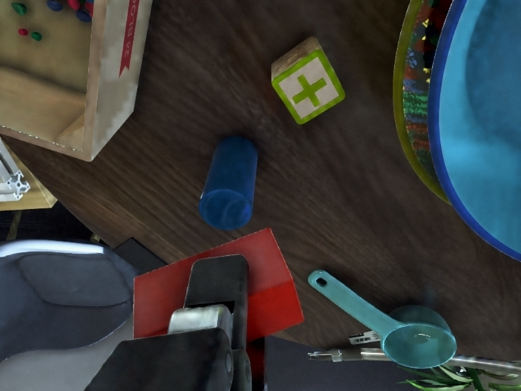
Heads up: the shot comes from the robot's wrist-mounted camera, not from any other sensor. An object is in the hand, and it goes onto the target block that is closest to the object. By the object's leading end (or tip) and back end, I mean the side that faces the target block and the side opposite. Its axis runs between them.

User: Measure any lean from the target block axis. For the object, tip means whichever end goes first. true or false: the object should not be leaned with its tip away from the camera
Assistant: true

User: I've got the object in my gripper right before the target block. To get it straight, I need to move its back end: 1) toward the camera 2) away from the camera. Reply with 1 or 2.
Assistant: 2

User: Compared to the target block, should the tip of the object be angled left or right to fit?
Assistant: Right.
